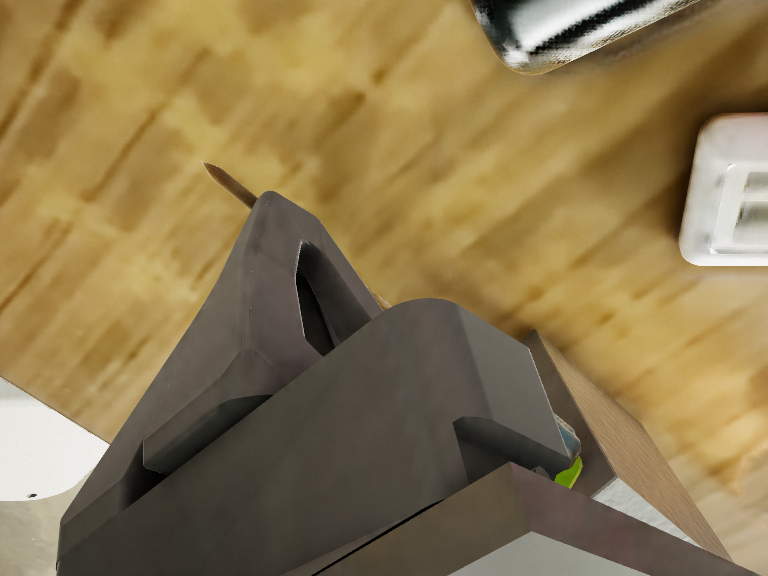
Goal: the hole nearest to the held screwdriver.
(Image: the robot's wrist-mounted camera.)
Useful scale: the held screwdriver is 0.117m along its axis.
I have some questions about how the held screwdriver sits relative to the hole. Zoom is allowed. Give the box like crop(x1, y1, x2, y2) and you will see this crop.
crop(490, 340, 680, 530)
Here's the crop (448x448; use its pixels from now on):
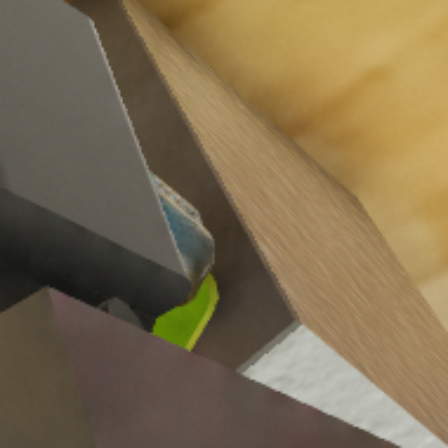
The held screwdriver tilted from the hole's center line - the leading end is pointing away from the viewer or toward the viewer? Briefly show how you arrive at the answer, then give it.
If it were straight, the held screwdriver would be seen about 53° from end-on
It's seen about 49° from end-on
Its back end leans 53 - 49 = 4° toward the viewer, so its leading end points away from the viewer
Final answer: away
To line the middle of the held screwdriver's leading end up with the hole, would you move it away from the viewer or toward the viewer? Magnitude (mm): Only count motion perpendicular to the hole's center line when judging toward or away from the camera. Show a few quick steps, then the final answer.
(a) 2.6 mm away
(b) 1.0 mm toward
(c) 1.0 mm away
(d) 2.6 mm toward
Leading end at (178, 274), hole at (139, 321)
Gap along the axis ≈ 0.6 mm
Pushed straight in, it lands at (181, 277)
Its miss has a component of 5.7 px toward the viewer
Scale that way ≈ 5.84 px/mm
Offset = 5.7 / 5.84 = 1.0 mm
Final answer: c
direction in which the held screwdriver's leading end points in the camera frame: [0.71, 0.58, 0.41]
